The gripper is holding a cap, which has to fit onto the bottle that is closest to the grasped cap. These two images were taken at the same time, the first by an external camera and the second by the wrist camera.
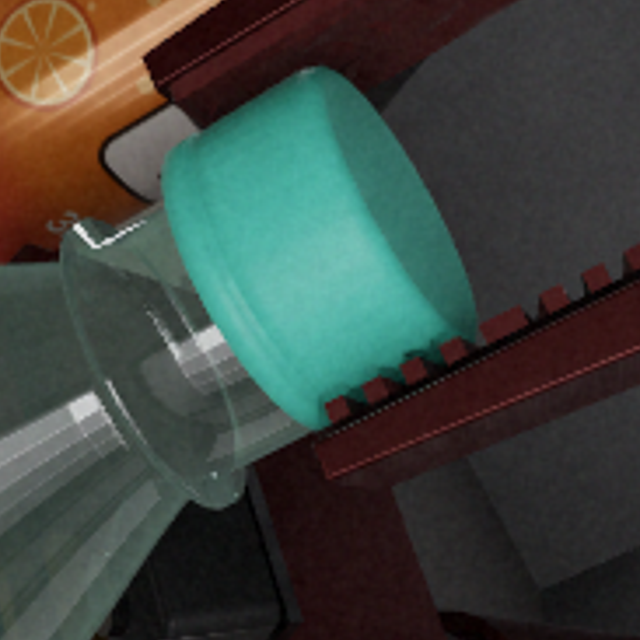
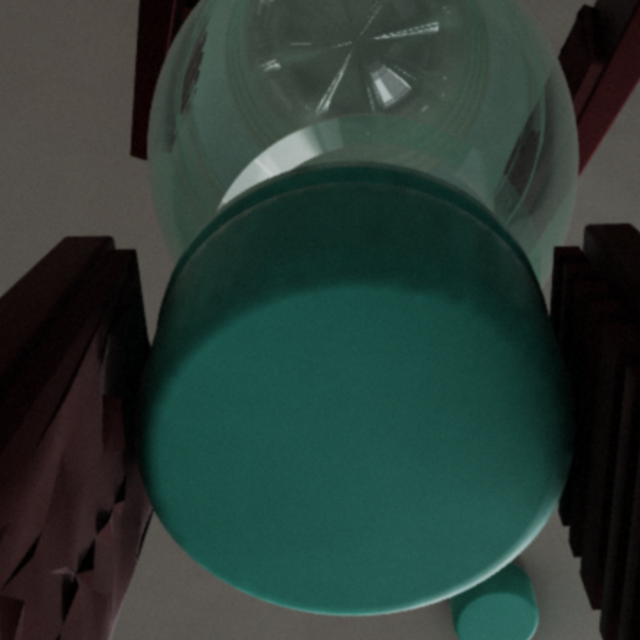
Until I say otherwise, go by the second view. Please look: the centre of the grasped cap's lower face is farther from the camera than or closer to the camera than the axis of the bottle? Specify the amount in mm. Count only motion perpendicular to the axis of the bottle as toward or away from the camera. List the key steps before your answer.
The second view: leading end at [355, 344], bottle at [373, 288]
The first view: leading end at [259, 287], bottle at [166, 358]
Let g be the gap along the axis, d the offset away from the second view's camera, and s the offset to the right in the second view
s ≈ -1.8 mm
In the second view it looks 4.7 mm out along the axis: 0.36 g + 0.93 d + 0.03 s = 4.7
In the first view it looks 11.9 mm out along the axis: 0.95 g - 0.3 d - 0.09 s = 11.9
Solving: g = 12.4 mm, d = 0.3 mm
Final answer: 0.3 mm farther
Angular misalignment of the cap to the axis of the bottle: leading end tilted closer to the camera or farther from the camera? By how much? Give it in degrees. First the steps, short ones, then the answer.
Leading end at [355, 344]
10 mm back along its center line: [357, 409]
If it were straight, that would be at [356, 398]
The difference has a component of 10.9 px farther from the camera
At about 11.34 px/mm, that's 10.9 / 11.34 = 1.0 mm
Its back end leans asin(1.0 / 10) = 6° that way, so its leading end points closer to the camera
Final answer: 6° closer
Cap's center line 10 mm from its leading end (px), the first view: [341, 240]
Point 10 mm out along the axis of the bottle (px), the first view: [247, 314]
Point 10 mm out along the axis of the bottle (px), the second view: [375, 329]
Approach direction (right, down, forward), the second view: [-0.05, -0.43, 0.90]
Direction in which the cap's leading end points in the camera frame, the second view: [-0.06, -0.52, 0.86]
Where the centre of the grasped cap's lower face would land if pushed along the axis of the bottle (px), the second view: [354, 292]
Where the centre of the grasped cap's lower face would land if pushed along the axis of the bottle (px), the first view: [158, 343]
